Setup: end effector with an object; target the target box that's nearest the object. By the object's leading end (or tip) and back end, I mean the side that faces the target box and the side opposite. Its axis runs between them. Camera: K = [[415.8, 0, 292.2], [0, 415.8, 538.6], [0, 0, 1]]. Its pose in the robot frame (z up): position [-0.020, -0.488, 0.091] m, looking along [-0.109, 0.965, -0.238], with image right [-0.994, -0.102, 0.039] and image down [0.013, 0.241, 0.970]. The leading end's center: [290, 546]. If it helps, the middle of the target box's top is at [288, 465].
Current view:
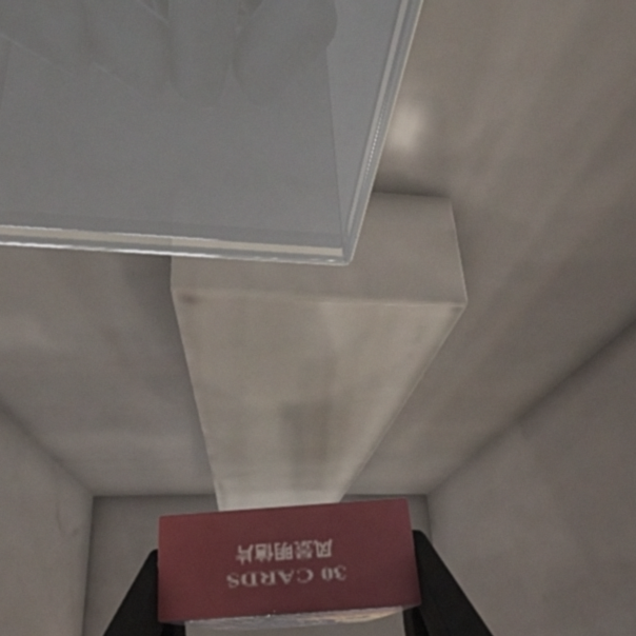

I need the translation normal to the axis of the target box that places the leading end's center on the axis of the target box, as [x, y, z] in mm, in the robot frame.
[-1.6, 9.6, 0.0]
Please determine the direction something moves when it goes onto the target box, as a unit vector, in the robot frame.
[0.00, 0.00, -1.00]
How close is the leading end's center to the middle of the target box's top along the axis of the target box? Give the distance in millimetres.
31 mm
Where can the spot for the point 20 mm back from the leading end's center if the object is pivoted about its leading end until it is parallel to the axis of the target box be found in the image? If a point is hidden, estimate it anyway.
[292, 611]
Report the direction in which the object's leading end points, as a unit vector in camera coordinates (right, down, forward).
[-0.06, -0.97, 0.24]
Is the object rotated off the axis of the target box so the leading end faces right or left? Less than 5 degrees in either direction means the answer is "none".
none
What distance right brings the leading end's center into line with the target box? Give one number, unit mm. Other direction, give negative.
1
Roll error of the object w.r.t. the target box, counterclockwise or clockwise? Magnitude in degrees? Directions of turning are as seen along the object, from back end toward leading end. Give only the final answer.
Counterclockwise, 8 degrees
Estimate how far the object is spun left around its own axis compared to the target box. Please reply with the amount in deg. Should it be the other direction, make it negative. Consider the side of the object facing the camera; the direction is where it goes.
8
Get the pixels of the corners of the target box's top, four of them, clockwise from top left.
[167, 287], [474, 303], [328, 522], [221, 523]
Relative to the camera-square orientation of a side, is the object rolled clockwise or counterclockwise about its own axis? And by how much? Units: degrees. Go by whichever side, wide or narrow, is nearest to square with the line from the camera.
Counterclockwise, 2 degrees
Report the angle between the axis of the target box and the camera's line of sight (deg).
66 degrees
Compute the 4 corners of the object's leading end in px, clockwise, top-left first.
[156, 512], [408, 494], [361, 564], [229, 573]
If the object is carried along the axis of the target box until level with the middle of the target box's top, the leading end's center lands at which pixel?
[286, 452]
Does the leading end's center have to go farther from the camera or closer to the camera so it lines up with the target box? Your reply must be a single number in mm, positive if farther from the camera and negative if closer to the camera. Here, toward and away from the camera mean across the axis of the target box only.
10
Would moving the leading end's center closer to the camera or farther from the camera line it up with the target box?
Farther
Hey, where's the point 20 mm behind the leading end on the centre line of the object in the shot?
[294, 611]
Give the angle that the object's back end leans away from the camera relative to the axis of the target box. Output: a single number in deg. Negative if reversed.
0
